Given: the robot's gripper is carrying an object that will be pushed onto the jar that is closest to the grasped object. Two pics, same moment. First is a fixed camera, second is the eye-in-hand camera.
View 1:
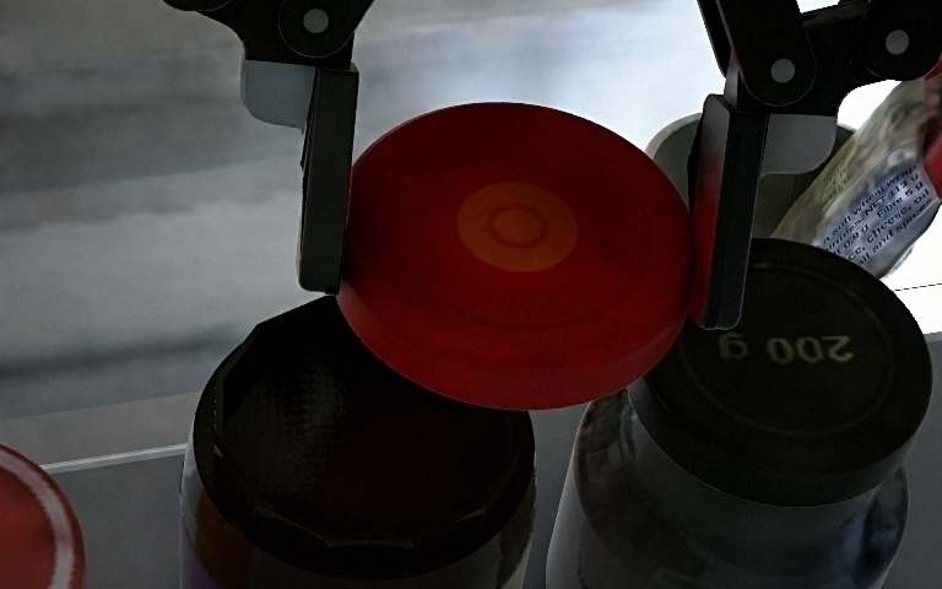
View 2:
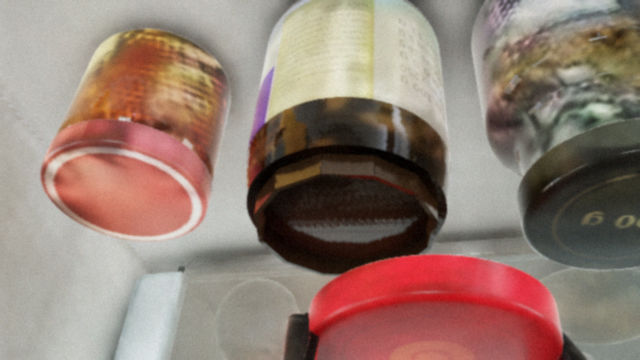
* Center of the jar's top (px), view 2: (344, 231)
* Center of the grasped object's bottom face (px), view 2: (429, 319)
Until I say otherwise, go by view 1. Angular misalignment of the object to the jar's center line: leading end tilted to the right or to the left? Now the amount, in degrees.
0 deg
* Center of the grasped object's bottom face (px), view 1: (510, 268)
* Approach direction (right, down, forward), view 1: [-0.11, 0.64, 0.76]
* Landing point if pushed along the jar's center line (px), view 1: (489, 380)
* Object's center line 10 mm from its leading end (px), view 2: (431, 355)
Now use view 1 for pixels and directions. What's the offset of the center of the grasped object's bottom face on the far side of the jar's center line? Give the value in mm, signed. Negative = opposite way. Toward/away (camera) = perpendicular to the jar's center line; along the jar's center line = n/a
11.8
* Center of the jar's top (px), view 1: (367, 412)
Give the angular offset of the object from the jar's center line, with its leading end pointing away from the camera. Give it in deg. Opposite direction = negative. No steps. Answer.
-1
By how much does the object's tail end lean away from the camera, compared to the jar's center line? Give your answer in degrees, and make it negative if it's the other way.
1
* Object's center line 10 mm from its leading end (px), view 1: (516, 230)
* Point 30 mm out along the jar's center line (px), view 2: (341, 320)
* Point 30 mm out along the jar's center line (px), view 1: (379, 309)
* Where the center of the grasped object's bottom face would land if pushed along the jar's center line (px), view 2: (422, 219)
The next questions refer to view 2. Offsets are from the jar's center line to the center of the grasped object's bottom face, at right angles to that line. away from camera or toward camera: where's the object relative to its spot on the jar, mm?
toward camera, 6.3 mm
